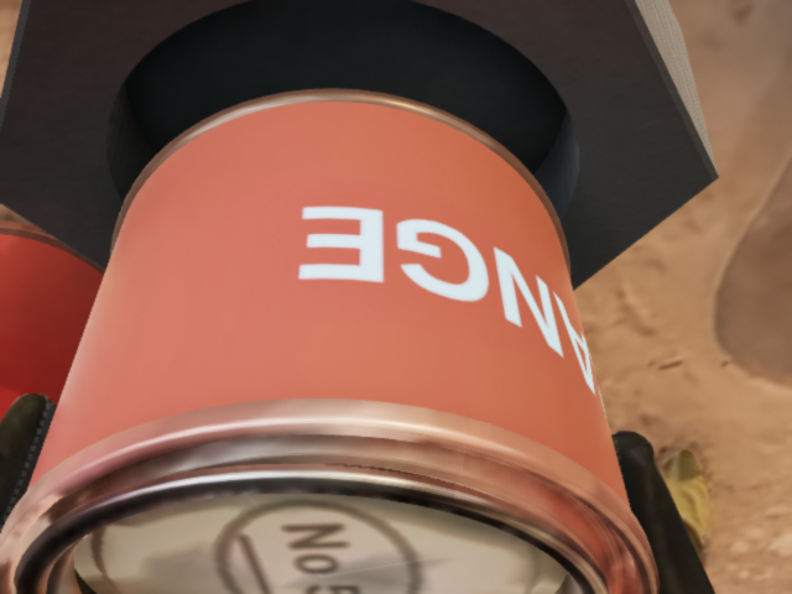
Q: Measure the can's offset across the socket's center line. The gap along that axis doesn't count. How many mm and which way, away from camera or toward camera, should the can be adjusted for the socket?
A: 5.6 mm toward the camera.
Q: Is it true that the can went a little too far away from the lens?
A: Yes
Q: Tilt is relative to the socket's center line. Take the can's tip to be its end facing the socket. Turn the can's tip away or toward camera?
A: toward
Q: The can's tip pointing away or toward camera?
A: away
